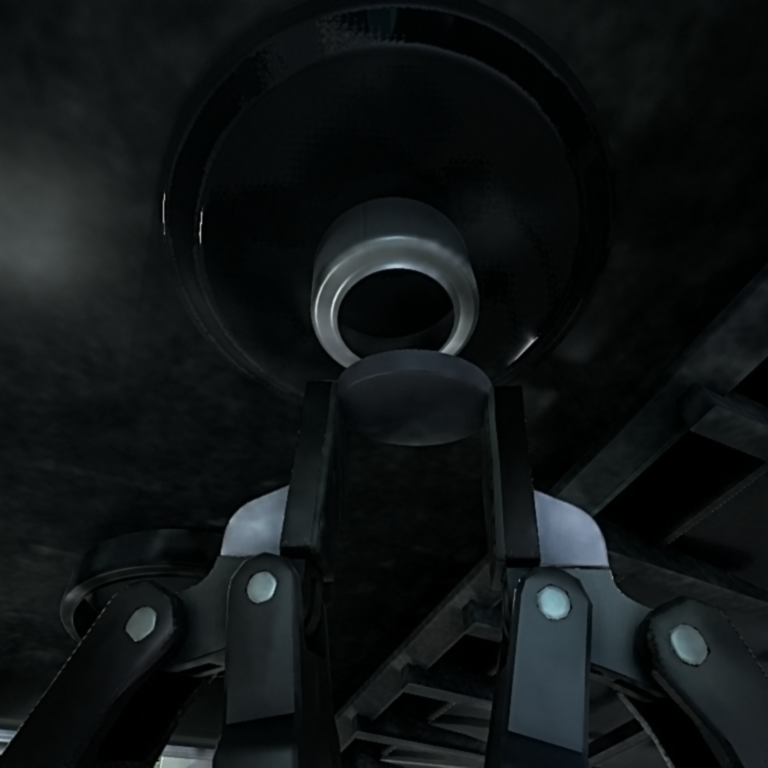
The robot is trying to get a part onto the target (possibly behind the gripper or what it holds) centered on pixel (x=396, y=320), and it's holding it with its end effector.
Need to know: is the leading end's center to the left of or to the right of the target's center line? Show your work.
Leading end at [413, 391], target at [396, 320]
Gap along the axis ≈ 27.0 mm
Pushed straight on, it lands at [404, 325]
Its miss has a component of 7.7 px right
Scale that way ≈ 3.82 px/mm
Offset = 7.7 / 3.82 = 2.0 mm
Answer: right
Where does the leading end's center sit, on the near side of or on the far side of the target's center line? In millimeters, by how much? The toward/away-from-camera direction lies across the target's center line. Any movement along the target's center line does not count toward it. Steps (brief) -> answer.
Leading end at [413, 391], target at [396, 320]
Gap along the axis ≈ 27.0 mm
Pushed straight on, it lands at [404, 325]
Its miss has a component of 6.1 px to the far side
Scale that way ≈ 3.22 px/mm
Offset = 6.1 / 3.22 = 1.9 mm
Answer: far side, 1.9 mm
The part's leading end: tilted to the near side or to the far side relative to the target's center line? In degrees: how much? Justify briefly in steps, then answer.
If it were straight, the part would be seen about 40° from end-on
It's seen about 60° from end-on
Its back end leans 60 - 40 = 20° to the far side, so its leading end points to the near side
Answer: near side, 20 degrees
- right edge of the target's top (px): [459, 312]
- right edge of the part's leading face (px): [492, 390]
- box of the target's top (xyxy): [333, 262, 457, 369]
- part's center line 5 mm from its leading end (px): [413, 411]
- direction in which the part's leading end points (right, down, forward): [0.05, -0.86, 0.52]
